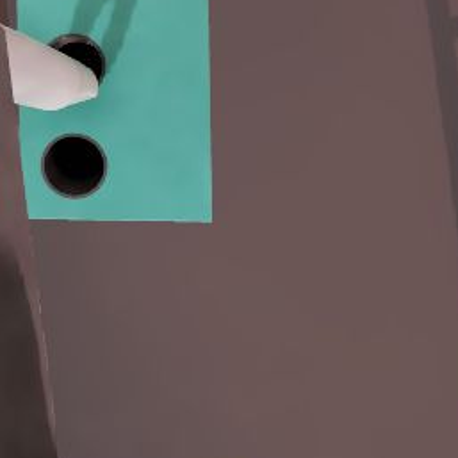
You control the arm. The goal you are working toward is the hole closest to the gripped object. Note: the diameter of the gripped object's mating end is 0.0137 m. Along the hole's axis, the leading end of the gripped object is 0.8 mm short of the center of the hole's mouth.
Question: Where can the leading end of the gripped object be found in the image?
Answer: (79, 90)
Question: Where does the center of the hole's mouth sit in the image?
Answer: (71, 66)
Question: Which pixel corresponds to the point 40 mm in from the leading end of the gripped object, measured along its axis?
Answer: (30, 74)
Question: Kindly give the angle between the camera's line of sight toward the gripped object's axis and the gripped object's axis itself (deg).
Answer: 15.8°
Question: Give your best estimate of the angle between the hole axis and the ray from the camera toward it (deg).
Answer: 2.5°
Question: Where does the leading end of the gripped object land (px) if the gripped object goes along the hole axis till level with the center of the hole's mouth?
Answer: (79, 90)
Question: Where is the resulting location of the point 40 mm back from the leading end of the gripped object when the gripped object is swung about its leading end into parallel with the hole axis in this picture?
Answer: (72, 94)
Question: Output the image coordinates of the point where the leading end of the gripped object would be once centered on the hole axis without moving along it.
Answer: (71, 66)
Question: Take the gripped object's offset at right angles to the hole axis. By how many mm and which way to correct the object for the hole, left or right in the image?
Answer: 1.9 mm left
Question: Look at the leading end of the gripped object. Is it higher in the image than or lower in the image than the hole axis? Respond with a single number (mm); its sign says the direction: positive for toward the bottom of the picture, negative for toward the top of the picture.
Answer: 6.2
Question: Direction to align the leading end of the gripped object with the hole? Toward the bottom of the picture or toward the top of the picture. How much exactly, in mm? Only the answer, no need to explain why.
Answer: Up, 6.2 mm
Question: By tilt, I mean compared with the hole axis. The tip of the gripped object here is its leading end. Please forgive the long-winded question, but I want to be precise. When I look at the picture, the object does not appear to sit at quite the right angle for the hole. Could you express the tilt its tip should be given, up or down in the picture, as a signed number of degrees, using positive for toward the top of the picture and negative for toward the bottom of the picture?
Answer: +6.2°
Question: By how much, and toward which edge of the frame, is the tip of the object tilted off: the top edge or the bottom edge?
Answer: 6.2° toward the bottom edge
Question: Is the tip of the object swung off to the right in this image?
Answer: Yes.
